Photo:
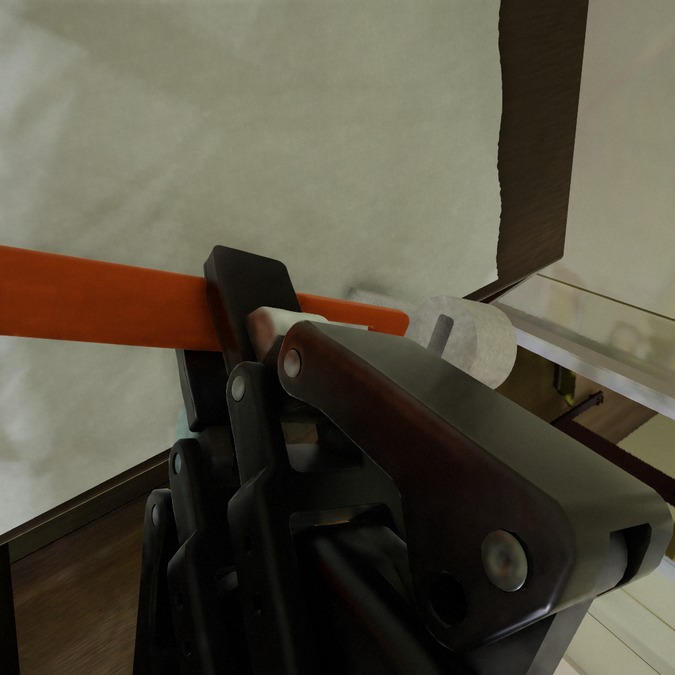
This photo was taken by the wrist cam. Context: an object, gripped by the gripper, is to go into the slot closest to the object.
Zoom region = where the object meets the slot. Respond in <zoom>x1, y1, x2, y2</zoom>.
<zoom>370, 290, 490, 410</zoom>
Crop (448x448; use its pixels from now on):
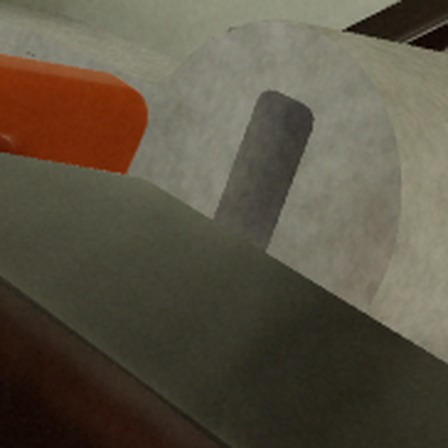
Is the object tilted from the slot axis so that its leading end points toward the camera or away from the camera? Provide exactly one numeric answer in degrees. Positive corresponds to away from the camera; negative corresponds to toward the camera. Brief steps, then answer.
If it were straight, the object would be seen about 45° from end-on
It's seen about 42° from end-on
Its back end leans 45 - 42 = 3° toward the camera, so its leading end points away from the camera
Answer: 3
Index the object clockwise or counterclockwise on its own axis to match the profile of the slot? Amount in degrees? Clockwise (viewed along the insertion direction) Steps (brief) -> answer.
Across its leading end, its midline runs from [69, 261] to [143, 93]
Matched to the slot, that would run from [75, 265] to [137, 89]
So it's rolled about 5° clockwise
Answer: counterclockwise, 5 degrees
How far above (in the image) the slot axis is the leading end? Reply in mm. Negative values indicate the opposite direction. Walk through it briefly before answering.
Leading end at [106, 178], slot at [252, 199]
Gap along the axis ≈ 21.1 mm
Pushed straight in, it lands at [251, 196]
Its miss has a component of 2.6 px up in the image
Scale that way ≈ 9.73 px/mm
Offset = 2.6 / 9.73 = 0.3 mm
Answer: 0.3
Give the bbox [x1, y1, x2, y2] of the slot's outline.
[189, 84, 319, 315]
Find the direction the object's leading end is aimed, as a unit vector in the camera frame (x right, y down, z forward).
[0.75, 0.07, 0.65]
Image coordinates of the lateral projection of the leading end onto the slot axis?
[106, 181]
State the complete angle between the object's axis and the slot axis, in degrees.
3 degrees
